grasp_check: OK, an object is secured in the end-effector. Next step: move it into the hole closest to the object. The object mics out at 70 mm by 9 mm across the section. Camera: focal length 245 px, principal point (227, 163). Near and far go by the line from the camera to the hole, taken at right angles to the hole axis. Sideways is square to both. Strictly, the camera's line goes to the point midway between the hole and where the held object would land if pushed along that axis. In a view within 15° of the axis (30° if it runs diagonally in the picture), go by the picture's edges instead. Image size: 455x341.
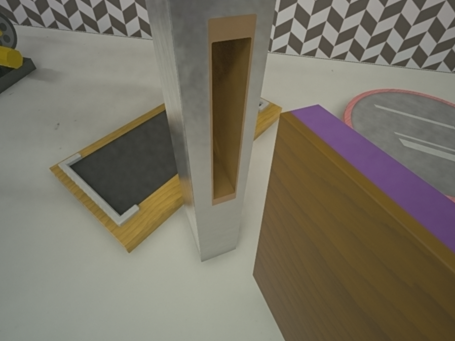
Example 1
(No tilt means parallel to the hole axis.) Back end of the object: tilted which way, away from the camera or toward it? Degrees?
Toward the camera, 6°
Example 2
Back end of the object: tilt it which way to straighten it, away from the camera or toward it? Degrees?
Away from the camera, 6°
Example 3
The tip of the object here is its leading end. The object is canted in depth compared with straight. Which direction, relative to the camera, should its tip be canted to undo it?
Toward the camera
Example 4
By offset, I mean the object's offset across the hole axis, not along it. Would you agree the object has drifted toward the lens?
No
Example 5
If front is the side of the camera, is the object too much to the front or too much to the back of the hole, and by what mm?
Too much to the back, 1.0 mm.
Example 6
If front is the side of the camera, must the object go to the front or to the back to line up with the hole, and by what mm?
To the front, 1.0 mm.
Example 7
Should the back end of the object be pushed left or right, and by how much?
Left, 4°
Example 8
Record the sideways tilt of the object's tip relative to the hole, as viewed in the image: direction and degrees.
Left, 4°
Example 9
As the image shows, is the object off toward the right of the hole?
Yes
